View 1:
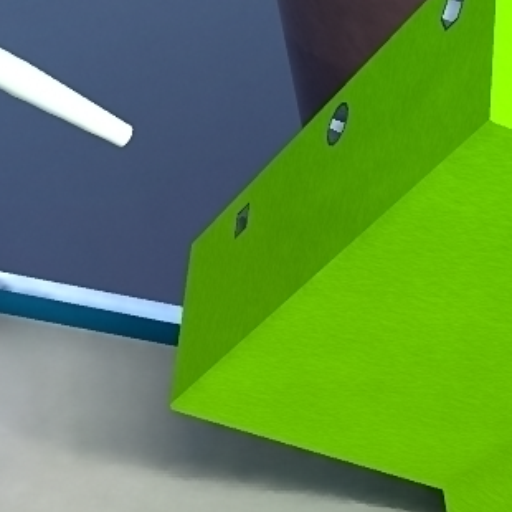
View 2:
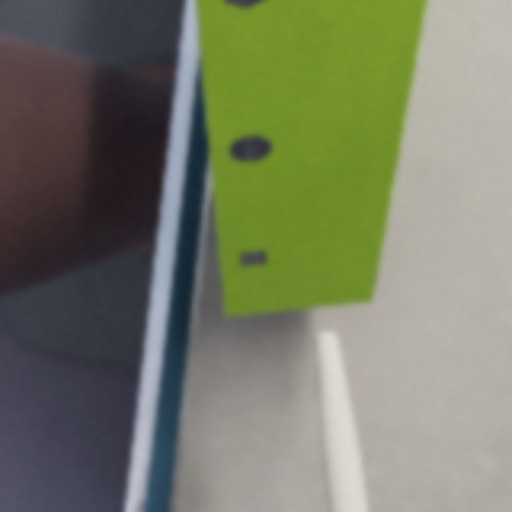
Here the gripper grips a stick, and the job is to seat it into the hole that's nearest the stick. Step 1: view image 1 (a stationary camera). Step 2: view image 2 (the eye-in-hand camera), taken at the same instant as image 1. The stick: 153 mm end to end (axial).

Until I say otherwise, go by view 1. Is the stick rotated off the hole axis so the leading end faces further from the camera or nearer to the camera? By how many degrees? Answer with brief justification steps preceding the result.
If it were straight, the stick would be seen about 76° from end-on
It's seen about 67° from end-on
Its tail end leans 76 - 67 = 9° nearer to the camera, so its leading end points further from the camera
Final answer: further, 9°

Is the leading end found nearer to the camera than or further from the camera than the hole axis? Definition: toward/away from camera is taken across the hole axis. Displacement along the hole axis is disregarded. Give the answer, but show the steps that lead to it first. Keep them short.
View 1: leading end at (127, 137), hole at (337, 124)
View 2: leading end at (325, 336), hole at (250, 149)
Let g be the gap along the axis, d the offset away from view 1's camera, and s the offset downward in view 1
s ≈ 11.1 mm
In view 1 it looks 27.0 mm out along the axis: 0.94 g + 0.34 d - 0.01 s = 27.0
In view 2 it looks 7.1 mm across the axis (right is positive): -0.61 d + 0.79 s = 7.1
Solving: g = 27.9 mm, d = 2.7 mm
Final answer: further
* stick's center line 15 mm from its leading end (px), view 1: (39, 89)
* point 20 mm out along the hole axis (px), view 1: (209, 80)
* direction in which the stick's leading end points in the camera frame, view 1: [0.81, 0.44, 0.39]
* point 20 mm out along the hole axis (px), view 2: (265, 263)
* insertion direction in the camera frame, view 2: [-0.10, -0.80, 0.60]
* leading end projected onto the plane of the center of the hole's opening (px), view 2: (299, 176)
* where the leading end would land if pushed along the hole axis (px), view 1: (306, 196)

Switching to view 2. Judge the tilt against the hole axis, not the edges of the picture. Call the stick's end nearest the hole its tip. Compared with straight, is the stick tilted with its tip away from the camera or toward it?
It's tilted with its tip away from the camera.

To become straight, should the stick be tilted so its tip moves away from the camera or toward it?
It should be tilted so its tip moves toward the camera.
